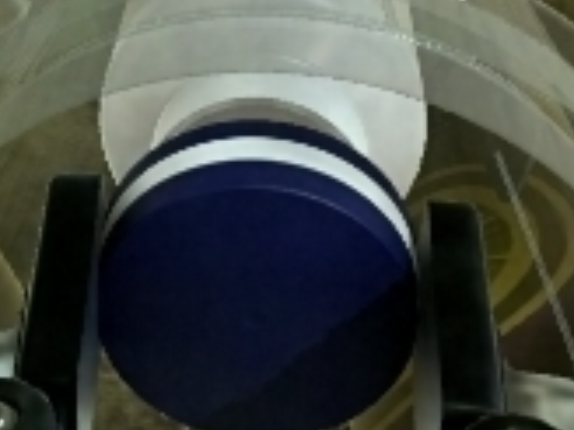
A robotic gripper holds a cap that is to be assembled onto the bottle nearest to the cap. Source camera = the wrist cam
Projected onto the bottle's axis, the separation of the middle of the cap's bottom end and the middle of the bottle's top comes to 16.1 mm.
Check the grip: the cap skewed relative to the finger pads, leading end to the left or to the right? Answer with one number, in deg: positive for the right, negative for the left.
1
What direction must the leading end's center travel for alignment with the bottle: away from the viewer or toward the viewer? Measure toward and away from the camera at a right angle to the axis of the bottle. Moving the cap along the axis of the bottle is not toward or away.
Away
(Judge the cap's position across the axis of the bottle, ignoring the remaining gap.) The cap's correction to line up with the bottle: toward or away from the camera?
Away
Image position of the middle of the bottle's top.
(256, 198)
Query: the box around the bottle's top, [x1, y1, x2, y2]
[144, 96, 371, 295]
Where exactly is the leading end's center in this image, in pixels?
(257, 250)
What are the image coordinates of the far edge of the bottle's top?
(251, 295)
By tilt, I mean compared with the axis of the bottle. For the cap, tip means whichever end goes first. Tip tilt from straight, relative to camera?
5° toward the camera.
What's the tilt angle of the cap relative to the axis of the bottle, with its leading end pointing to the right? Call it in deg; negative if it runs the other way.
-1
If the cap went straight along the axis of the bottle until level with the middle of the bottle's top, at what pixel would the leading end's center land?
(261, 185)
